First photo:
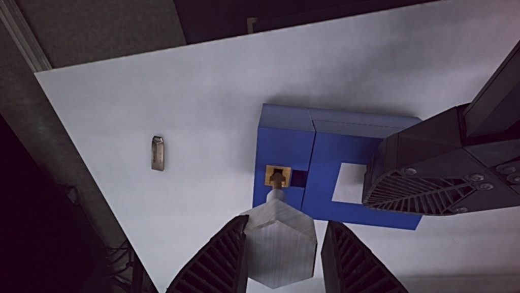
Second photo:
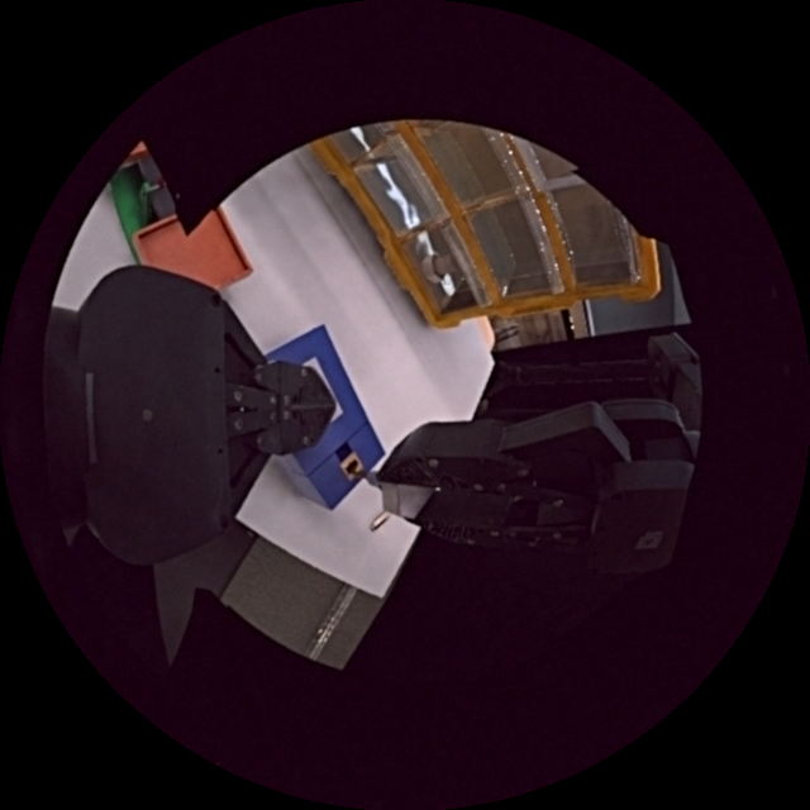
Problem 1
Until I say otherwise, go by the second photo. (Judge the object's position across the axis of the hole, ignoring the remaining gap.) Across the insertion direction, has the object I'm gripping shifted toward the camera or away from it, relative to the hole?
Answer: It has shifted toward the camera.

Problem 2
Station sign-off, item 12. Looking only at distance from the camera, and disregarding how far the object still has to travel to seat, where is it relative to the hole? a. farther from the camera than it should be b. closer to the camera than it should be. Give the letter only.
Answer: b

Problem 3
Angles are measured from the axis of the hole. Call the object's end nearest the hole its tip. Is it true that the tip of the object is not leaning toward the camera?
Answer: Yes

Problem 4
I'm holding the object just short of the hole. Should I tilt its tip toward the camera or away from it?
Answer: Toward the camera.

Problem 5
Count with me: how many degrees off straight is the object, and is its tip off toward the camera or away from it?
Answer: 2 degrees, away from the camera.

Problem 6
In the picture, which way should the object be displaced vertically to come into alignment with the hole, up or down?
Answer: Up

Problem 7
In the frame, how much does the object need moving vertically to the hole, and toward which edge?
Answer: 3.2 mm, toward the top edge

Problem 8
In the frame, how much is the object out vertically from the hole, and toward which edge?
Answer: 3.2 mm, toward the bottom edge

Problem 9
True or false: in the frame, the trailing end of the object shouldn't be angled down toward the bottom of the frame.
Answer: True

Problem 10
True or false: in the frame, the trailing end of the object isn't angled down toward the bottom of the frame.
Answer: False
